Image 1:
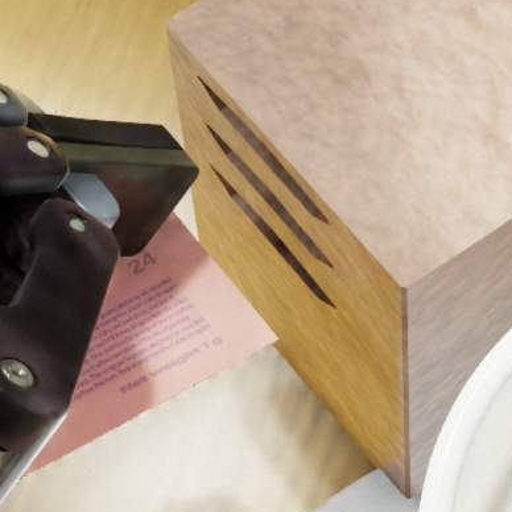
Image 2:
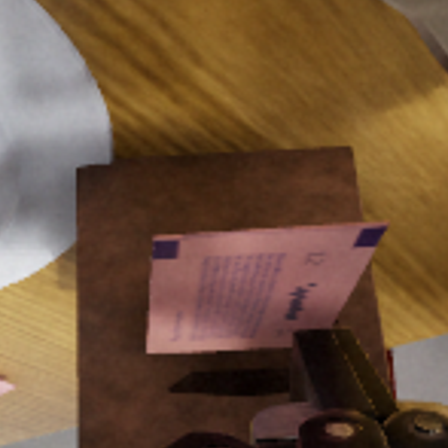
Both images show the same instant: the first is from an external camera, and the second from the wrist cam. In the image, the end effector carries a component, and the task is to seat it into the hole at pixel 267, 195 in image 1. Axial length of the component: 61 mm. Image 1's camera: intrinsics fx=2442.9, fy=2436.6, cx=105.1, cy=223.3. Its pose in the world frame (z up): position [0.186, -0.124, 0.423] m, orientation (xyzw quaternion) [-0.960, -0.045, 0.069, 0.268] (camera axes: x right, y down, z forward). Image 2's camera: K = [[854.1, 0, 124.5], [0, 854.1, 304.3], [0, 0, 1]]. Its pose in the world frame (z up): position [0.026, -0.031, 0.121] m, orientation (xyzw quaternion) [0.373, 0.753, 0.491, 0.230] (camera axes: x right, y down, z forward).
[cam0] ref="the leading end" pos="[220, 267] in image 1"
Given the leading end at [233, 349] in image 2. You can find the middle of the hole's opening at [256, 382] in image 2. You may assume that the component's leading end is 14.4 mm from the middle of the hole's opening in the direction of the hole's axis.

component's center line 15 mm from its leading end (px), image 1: [148, 307]
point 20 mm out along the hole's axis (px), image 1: [173, 255]
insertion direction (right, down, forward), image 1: [0.83, -0.52, 0.22]
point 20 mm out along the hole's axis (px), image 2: [265, 349]
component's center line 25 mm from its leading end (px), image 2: [246, 311]
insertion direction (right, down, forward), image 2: [0.05, 0.41, 0.91]
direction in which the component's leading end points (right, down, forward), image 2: [0.03, 0.32, 0.95]
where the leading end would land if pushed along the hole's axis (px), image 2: [229, 373]
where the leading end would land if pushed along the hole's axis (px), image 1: [287, 224]

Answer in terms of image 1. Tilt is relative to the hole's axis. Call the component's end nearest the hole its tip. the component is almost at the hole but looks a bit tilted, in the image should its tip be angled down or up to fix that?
its tip should be angled up.

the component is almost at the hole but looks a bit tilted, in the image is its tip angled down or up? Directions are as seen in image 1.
its tip is angled down.

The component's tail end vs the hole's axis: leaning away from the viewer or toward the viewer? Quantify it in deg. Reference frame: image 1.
5° toward

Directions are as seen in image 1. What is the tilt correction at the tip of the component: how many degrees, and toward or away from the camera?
5° toward the camera

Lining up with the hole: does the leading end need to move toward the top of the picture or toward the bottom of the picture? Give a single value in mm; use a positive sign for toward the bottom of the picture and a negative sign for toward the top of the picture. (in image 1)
-6.2

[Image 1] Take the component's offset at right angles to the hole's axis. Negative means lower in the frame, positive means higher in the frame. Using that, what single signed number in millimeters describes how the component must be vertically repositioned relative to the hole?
+6.2 mm
